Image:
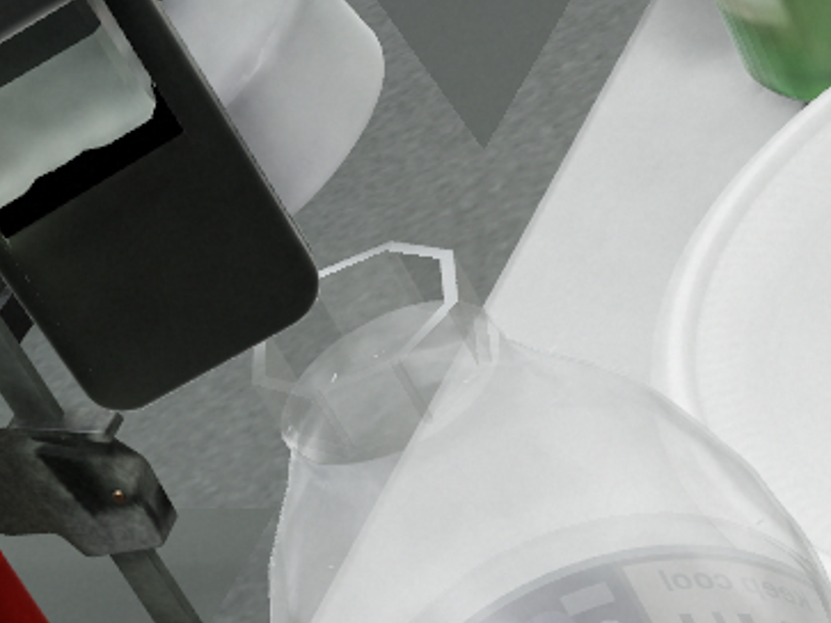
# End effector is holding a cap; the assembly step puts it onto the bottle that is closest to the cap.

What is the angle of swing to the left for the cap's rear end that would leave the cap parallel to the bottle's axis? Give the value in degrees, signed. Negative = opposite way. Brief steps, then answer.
Leading end at [255, 156]
10 mm back along its center line: [182, 82]
If it were straight, that would be at [203, 66]
The difference has a component of 25.2 px to the left
At about 11.59 px/mm, that's 25.2 / 11.59 = 2.2 mm
Its rear end leans asin(2.2 / 10) = 13° that way, so its leading end points to the right
Answer: -13
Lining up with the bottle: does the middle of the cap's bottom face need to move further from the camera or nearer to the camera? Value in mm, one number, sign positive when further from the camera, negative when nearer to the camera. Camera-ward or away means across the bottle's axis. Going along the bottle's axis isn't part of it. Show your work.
Leading end at [255, 156], bottle at [352, 318]
Gap along the axis ≈ 29.0 mm
Pushed straight on, it lands at [394, 391]
Its miss has a component of 84.2 px nearer to the camera
Scale that way ≈ 5.35 px/mm
Offset = 84.2 / 5.35 = 15.7 mm
Answer: 15.7
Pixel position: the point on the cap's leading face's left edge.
[134, 265]
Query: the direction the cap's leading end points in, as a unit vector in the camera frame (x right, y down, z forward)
[0.69, 0.60, 0.41]
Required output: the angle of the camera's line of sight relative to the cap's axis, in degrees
65
